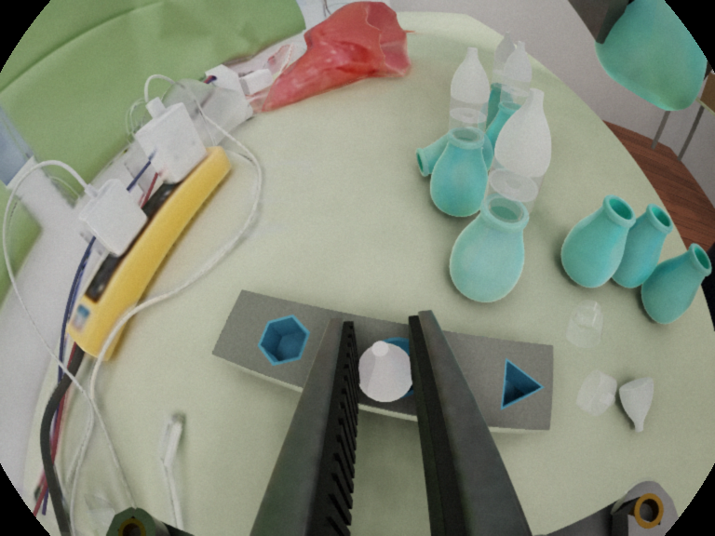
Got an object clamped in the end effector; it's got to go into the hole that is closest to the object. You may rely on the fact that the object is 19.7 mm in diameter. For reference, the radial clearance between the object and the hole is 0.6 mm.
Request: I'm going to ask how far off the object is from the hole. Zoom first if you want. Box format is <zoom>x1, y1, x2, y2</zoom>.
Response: <zoom>330, 330, 460, 460</zoom>
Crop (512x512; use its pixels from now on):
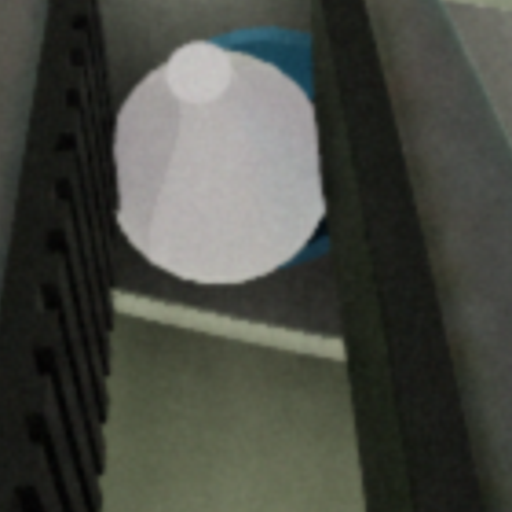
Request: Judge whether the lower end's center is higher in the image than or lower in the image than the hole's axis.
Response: lower
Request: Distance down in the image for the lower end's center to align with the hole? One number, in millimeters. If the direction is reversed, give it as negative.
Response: -4
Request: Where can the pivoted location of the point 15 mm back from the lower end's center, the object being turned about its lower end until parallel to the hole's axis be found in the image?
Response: [214, 138]
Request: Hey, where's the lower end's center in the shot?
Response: [221, 180]
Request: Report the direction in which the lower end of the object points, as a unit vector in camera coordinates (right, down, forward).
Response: [0.15, 0.63, 0.76]
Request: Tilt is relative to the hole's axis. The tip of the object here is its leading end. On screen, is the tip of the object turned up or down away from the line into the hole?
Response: down
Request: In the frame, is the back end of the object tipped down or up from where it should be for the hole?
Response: up
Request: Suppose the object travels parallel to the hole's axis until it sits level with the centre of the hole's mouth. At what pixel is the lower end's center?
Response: [222, 187]
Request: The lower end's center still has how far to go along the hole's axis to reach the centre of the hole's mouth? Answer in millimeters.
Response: Can't tell exactly from nearly end-on: roughly 0 to 10 mm. A look from the side would settle it.
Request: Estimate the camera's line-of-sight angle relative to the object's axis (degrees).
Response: 17
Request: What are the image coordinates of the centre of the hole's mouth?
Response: [263, 144]
